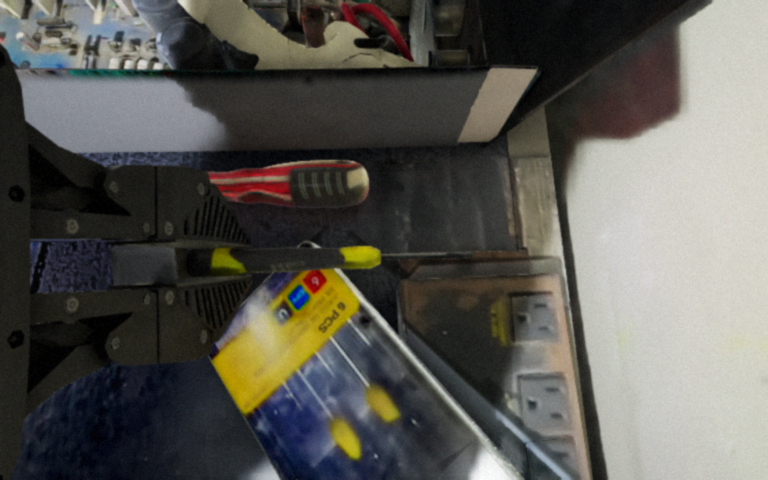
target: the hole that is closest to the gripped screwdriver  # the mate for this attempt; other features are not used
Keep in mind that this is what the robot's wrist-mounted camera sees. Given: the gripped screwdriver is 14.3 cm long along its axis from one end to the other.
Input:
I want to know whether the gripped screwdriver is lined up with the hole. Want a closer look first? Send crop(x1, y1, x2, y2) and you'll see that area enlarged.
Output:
crop(140, 160, 310, 330)
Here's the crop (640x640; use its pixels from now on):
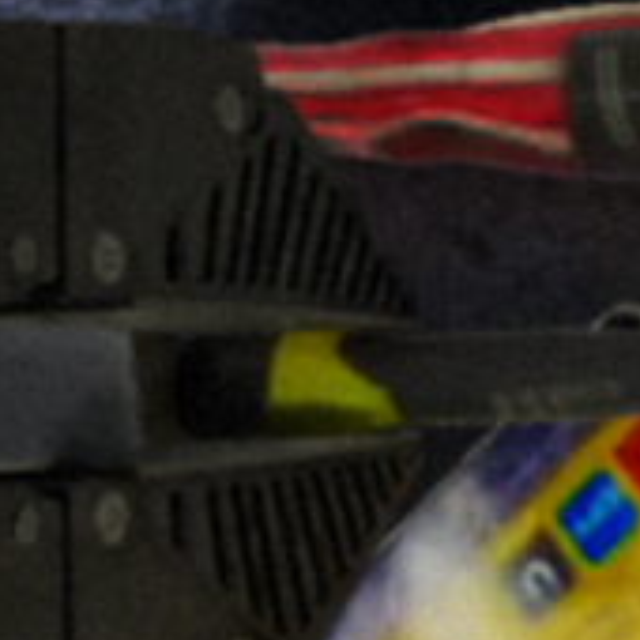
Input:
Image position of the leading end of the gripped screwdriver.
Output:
[195, 387]
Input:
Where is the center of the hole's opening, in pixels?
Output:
[198, 386]
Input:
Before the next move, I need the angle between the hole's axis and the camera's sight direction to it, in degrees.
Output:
67.1°
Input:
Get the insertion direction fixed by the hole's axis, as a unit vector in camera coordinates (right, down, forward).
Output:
[-1.00, 0.04, -0.05]
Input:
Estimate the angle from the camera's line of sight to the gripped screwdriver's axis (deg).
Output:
66.7°
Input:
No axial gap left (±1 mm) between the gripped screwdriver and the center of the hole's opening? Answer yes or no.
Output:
Yes
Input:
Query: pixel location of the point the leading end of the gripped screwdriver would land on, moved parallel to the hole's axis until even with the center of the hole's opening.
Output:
[190, 387]
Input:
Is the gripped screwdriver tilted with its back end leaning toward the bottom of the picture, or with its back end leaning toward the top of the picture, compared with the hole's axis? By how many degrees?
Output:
Down, 0.7°
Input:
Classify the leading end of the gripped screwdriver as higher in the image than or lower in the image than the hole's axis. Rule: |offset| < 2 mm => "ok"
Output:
ok
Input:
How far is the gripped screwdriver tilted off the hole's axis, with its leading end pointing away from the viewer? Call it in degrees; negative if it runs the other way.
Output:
0.2
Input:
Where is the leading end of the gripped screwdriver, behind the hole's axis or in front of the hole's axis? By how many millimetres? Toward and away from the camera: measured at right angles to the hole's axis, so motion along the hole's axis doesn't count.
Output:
In front, 2.7 mm
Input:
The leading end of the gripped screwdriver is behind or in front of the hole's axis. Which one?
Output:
In front
